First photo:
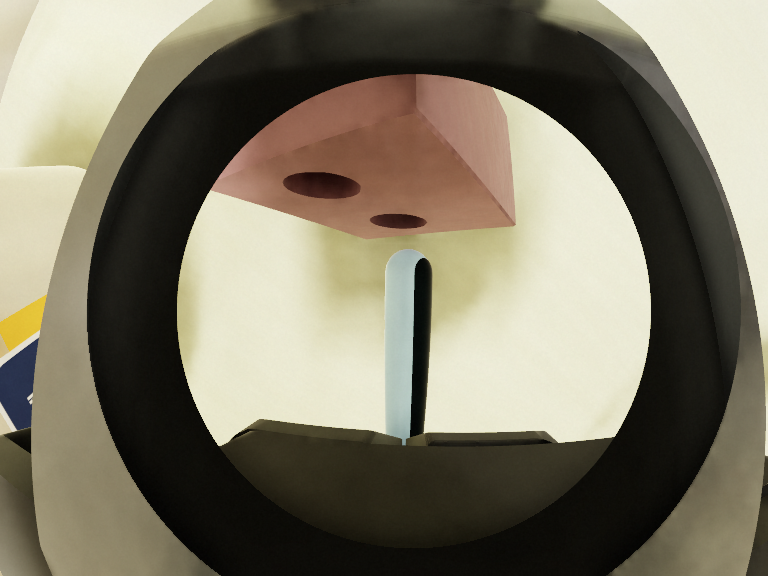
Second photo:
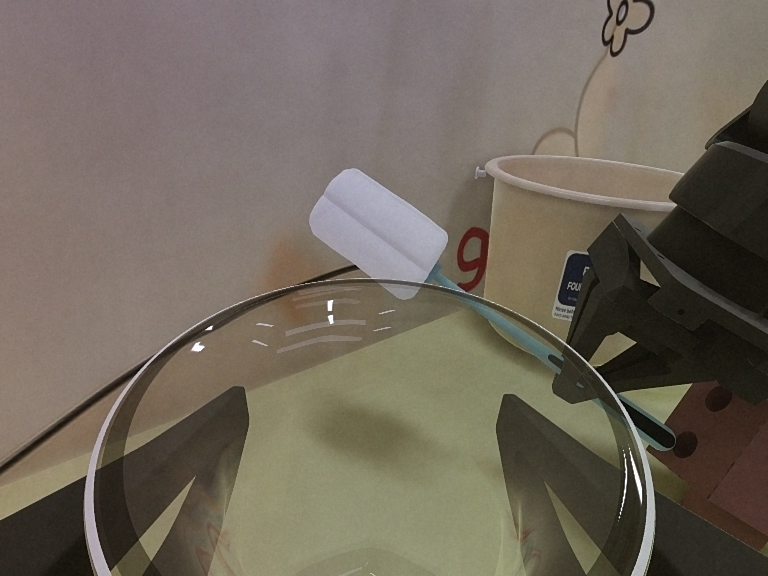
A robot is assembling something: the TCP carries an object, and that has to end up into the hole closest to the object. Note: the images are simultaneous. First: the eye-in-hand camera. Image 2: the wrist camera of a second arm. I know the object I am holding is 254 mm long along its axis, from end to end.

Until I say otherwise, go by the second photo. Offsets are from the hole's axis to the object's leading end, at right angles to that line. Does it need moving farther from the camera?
Yes.
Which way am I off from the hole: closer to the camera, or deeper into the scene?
Closer to the camera.
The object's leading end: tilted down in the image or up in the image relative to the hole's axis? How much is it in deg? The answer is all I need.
down, 4 degrees
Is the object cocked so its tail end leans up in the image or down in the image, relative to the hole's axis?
up
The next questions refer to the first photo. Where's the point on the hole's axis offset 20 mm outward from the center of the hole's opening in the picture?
(397, 289)
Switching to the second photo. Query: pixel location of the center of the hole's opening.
(684, 444)
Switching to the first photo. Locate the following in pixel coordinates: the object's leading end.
(409, 249)
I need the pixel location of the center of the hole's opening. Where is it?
(398, 221)
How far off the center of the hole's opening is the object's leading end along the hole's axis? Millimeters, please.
7.8 mm
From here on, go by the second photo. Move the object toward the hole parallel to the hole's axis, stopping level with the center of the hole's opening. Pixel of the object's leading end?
(682, 451)
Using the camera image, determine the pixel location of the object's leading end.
(670, 444)
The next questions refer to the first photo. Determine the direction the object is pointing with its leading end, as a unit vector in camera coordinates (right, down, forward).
[0.04, -0.99, 0.15]
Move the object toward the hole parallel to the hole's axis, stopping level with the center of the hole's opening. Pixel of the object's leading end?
(409, 224)
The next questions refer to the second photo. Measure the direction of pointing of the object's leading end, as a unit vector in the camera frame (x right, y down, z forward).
[0.81, 0.58, 0.00]
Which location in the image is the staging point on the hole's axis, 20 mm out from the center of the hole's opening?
(655, 427)
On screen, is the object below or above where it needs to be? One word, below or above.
below
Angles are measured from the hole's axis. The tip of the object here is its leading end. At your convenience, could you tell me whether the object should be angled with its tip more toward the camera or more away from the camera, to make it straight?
Toward
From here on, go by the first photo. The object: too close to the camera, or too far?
Too far
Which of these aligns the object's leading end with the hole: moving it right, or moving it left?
left
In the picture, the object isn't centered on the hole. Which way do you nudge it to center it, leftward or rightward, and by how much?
Leftward, 3.3 mm
